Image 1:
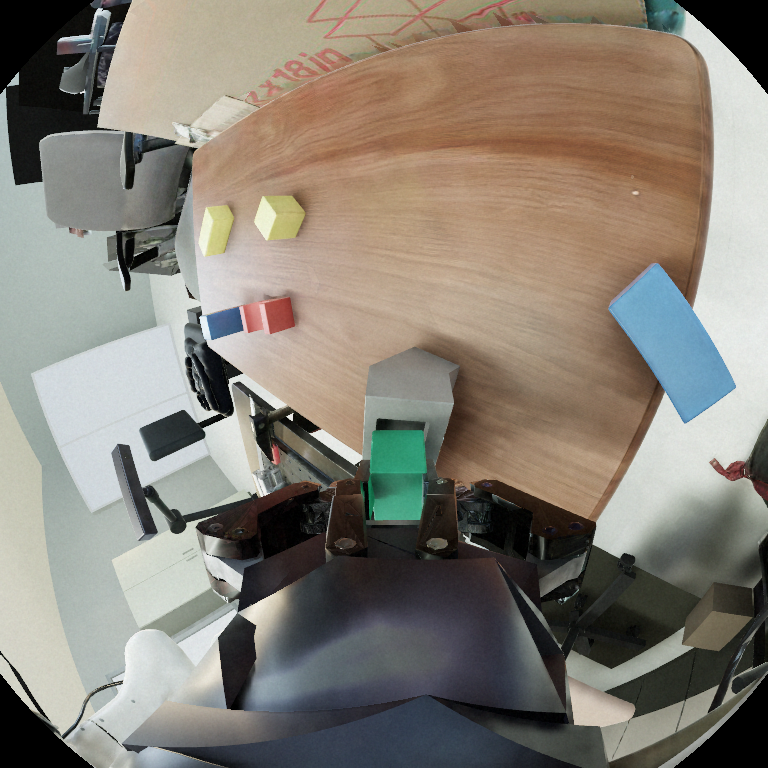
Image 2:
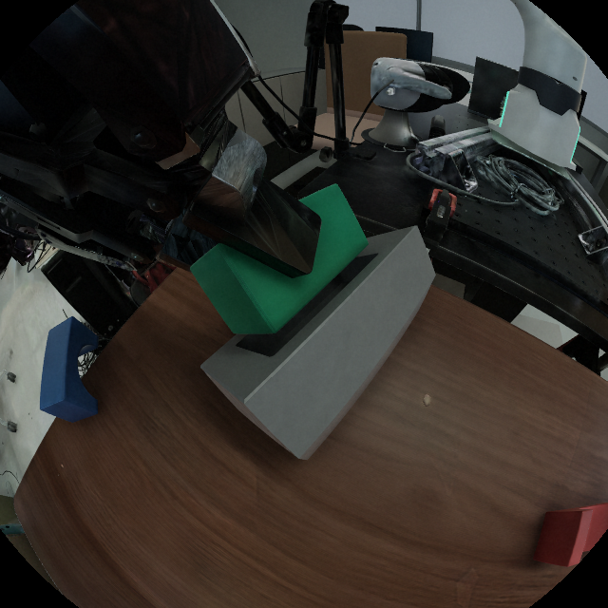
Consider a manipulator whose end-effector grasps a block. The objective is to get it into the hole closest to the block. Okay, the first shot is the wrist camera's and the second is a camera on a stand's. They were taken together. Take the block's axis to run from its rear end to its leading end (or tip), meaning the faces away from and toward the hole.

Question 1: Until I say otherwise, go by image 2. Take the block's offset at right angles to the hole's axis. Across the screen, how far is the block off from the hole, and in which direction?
1.2 mm to the right

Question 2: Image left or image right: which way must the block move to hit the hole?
Image left

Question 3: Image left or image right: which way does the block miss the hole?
Image right

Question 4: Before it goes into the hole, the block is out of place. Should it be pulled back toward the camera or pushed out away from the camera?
Pulled back

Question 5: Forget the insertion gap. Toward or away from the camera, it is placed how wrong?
Too far away from the camera
